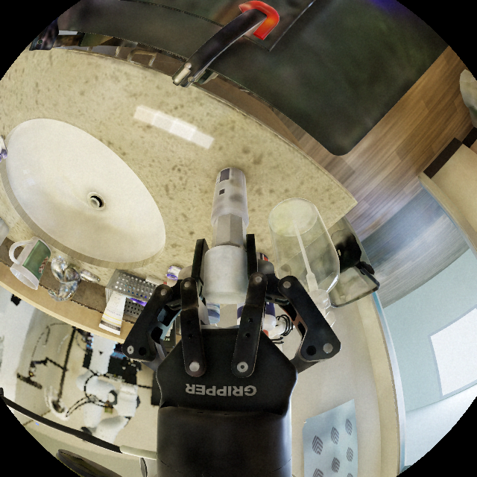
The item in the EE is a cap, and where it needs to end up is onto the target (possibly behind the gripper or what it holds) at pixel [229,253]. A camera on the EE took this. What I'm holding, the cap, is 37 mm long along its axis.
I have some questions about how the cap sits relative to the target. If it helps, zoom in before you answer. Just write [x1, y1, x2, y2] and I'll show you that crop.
[180, 230, 280, 330]
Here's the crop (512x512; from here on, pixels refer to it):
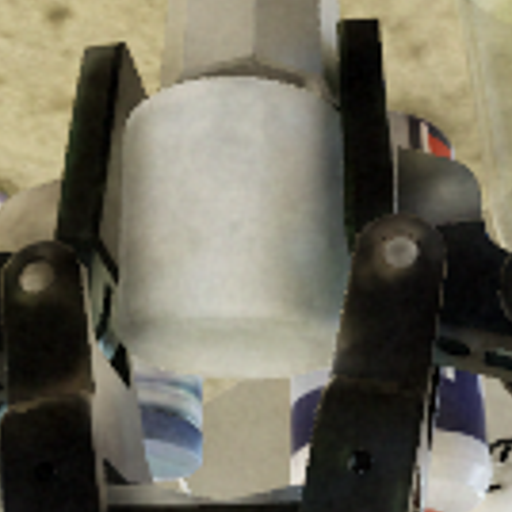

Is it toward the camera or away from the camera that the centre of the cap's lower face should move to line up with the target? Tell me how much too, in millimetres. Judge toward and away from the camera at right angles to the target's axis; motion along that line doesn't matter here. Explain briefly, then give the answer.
Leading end at (236, 129), target at (250, 116)
Gap along the axis ≈ 2.8 mm
Pushed straight on, it lands at (237, 115)
Its miss has a component of 0.5 px toward the camera
Scale that way ≈ 3.86 px/mm
Offset = 0.5 / 3.86 = 0.1 mm
Answer: away, 0.1 mm

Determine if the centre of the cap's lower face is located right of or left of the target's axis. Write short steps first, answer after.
Leading end at (236, 129), target at (250, 116)
Gap along the axis ≈ 2.8 mm
Pushed straight on, it lands at (237, 115)
Its miss has a component of 13.2 px left
Scale that way ≈ 6.24 px/mm
Offset = 13.2 / 6.24 = 2.1 mm
Answer: left

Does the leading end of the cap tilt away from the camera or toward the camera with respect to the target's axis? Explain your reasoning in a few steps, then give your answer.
If it were straight, the cap would be seen about 53° from end-on
It's seen about 60° from end-on
Its back end leans 60 - 53 = 7° away from the camera, so its leading end points toward the camera
Answer: toward

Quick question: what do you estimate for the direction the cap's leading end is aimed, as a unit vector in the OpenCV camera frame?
[-0.02, -0.82, 0.57]

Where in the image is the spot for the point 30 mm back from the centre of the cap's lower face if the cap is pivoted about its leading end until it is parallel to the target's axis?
(232, 298)

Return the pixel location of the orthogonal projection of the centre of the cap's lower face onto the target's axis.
(250, 130)
